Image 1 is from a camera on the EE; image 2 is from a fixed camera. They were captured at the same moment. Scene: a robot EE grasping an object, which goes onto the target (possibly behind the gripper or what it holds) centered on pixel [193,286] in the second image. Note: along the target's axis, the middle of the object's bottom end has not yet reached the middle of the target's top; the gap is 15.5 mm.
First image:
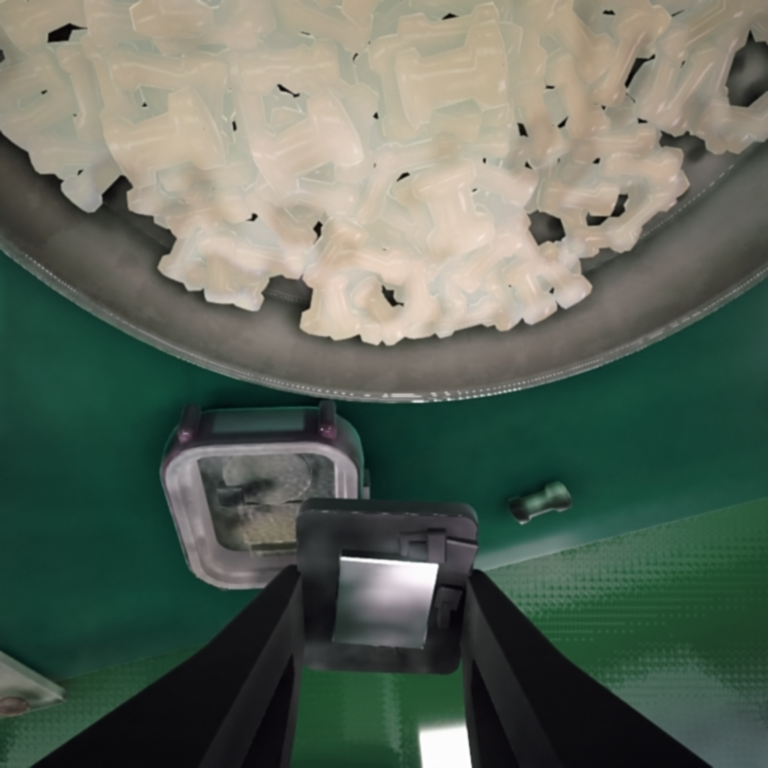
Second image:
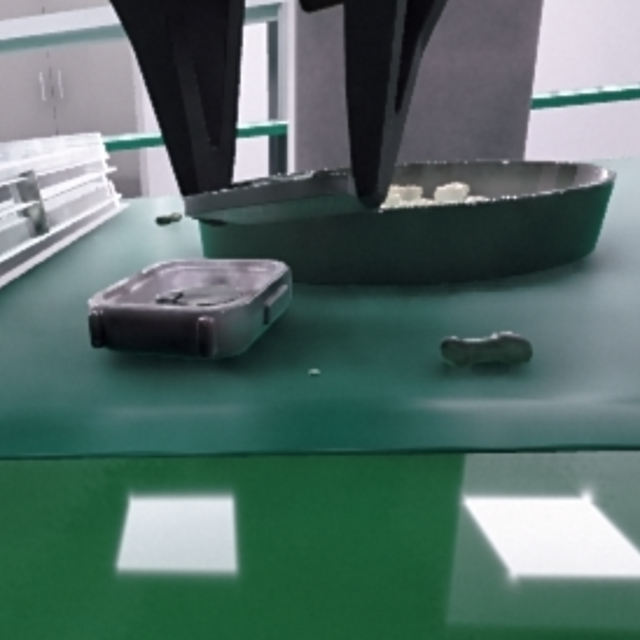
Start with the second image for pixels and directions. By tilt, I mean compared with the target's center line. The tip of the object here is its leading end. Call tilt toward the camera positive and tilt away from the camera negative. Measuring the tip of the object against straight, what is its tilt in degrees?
+14°
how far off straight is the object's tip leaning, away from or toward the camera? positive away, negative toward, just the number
-14°
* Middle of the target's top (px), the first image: [269, 518]
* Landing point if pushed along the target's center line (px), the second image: [287, 289]
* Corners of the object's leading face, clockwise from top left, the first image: [297, 495], [478, 502], [456, 660], [303, 655]
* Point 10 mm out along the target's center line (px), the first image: [266, 564]
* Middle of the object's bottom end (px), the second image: [287, 212]
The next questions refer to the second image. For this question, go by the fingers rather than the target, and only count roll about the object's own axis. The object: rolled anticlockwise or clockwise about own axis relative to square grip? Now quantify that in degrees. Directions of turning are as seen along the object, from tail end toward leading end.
Clockwise, 1 deg
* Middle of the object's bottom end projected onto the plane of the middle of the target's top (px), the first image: [377, 513]
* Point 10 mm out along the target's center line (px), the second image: [190, 241]
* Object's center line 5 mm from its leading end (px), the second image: [286, 185]
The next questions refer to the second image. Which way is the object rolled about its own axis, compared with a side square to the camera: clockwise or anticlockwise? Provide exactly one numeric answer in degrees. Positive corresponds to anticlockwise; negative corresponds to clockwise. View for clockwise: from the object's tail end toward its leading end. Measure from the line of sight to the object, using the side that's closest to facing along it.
-16
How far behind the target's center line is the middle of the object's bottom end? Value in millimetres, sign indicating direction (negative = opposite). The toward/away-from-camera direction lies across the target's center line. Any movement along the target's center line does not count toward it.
-7
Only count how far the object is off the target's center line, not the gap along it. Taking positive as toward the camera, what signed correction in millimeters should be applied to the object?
-7 mm
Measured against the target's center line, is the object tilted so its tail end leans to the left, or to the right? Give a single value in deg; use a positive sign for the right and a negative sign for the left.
-1
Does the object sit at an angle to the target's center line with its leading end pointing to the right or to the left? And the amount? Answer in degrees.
Right, 1 deg
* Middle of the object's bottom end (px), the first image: [383, 585]
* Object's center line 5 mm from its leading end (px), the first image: [383, 607]
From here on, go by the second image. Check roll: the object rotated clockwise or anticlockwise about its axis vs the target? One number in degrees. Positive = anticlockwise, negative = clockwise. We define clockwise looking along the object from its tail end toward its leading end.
-1
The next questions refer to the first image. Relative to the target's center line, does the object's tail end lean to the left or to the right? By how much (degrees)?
Left, 6 deg
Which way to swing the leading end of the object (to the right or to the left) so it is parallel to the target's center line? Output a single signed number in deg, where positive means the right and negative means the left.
-6
